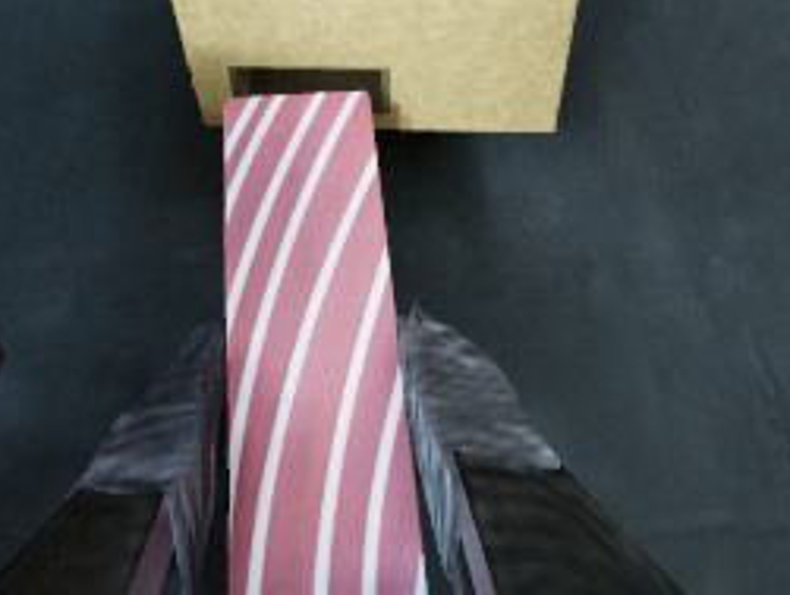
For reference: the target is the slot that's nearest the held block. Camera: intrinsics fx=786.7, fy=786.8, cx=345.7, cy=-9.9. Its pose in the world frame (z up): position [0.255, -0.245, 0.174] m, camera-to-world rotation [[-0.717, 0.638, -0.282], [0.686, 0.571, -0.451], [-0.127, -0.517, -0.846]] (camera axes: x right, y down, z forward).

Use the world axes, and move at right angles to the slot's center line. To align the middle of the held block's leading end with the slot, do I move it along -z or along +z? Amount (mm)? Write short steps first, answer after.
Move right ≈ 2.0 mm, along [-0.62, 0.75, -0.23]
Move to the far side ≈ 2.0 mm, along [0.40, 0.05, -0.92]
z: 2.0 × -0.23 + 2.0 × -0.92 = -2.3 mm
Answer: -z, 2.3 mm
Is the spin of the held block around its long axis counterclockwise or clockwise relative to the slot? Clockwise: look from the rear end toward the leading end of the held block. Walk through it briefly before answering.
Across its leading end, its midline runs from [226, 109] to [367, 99]
Matched to the slot, that would run from [227, 111] to [367, 96]
So it's rolled about 4° clockwise
Answer: Clockwise
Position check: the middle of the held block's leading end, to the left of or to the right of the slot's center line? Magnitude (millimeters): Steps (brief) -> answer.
Leading end at [297, 104], slot at [310, 90]
Gap along the axis ≈ 5.6 mm
Pushed straight in, it lands at [300, 81]
Its miss has a component of 10.6 px left
Scale that way ≈ 5.44 px/mm
Offset = 10.6 / 5.44 = 1.9 mm
Answer: Left, 1.9 mm
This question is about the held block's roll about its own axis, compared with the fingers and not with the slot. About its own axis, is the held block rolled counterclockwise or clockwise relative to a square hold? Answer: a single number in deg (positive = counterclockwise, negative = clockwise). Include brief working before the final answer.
Across its leading end, its midline runs from [226, 109] to [367, 99]
Square in the fingers, that would run from [226, 110] to [367, 97]
So it's rolled about 3° clockwise
Answer: -3
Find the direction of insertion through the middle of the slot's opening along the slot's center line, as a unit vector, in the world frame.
[-0.67, -0.66, -0.33]
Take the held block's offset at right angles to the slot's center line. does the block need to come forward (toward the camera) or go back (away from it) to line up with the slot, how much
back, 2.0 mm
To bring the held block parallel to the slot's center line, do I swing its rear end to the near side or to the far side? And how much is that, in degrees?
Near side, 14°
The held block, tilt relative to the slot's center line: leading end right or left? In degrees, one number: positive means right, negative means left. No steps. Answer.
-11
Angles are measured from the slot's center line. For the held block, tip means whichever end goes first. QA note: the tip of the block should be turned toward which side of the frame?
Right
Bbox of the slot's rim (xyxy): [235, 68, 382, 111]
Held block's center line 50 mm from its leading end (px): [317, 421]
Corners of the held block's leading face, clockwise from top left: [223, 96], [368, 86], [366, 111], [228, 121]
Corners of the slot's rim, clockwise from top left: [235, 68], [381, 70], [382, 111], [243, 109]
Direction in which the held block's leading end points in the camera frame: [-0.09, -0.81, 0.57]
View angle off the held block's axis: 63°
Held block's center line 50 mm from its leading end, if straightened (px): [251, 394]
